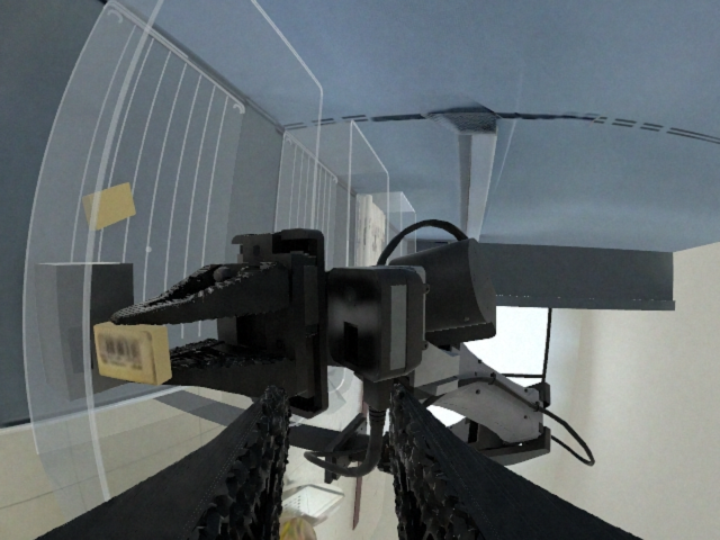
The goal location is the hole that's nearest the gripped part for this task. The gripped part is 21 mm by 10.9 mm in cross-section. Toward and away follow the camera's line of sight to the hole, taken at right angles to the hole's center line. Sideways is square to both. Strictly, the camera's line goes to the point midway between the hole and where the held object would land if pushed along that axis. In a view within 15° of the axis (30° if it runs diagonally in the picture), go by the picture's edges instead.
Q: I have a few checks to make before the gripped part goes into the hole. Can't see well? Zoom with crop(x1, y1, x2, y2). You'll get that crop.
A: crop(0, 220, 200, 420)
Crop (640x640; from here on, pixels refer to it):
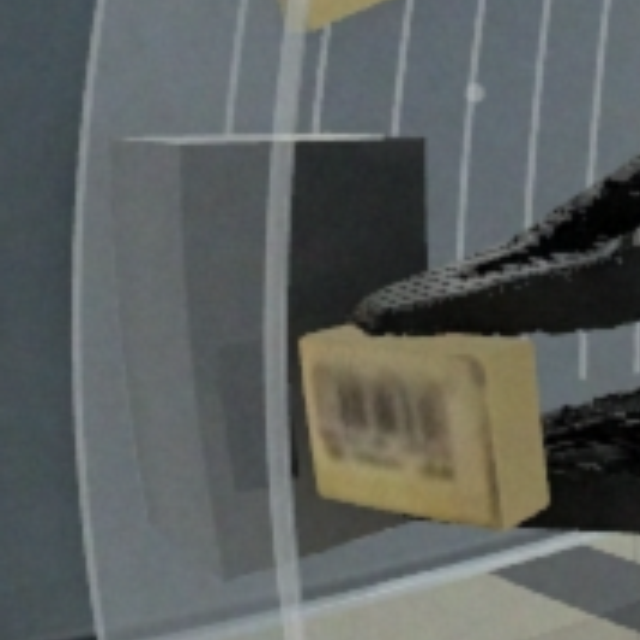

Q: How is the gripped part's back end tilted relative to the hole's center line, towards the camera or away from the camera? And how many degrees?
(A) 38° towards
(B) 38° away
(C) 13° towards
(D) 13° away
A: D

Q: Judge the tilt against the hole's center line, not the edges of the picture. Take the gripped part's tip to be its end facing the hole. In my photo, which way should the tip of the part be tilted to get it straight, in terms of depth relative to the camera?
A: Away from the camera

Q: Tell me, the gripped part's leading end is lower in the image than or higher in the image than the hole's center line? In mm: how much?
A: Higher, 5 mm

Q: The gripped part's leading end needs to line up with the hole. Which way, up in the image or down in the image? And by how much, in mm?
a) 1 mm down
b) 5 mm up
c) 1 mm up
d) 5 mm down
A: d

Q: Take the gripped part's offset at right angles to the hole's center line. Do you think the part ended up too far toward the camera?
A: Yes

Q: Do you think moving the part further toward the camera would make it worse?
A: Yes

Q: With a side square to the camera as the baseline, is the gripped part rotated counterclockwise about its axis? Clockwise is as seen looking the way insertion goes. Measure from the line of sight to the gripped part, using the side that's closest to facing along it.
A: Yes

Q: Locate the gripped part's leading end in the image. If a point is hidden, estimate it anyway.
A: [331, 409]

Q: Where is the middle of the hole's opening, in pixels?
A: [258, 415]

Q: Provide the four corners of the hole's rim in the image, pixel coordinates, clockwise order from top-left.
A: [216, 346], [284, 335], [300, 478], [235, 495]

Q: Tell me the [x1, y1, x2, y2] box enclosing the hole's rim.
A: [216, 335, 300, 495]

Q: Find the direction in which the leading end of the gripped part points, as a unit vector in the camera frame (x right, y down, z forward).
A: [-1.00, 0.00, 0.04]

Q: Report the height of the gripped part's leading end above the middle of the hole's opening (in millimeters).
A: 34 mm

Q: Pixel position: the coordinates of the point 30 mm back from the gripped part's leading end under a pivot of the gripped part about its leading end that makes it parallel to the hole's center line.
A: [462, 458]

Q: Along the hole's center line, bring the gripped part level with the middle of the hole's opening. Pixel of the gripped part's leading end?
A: [229, 366]
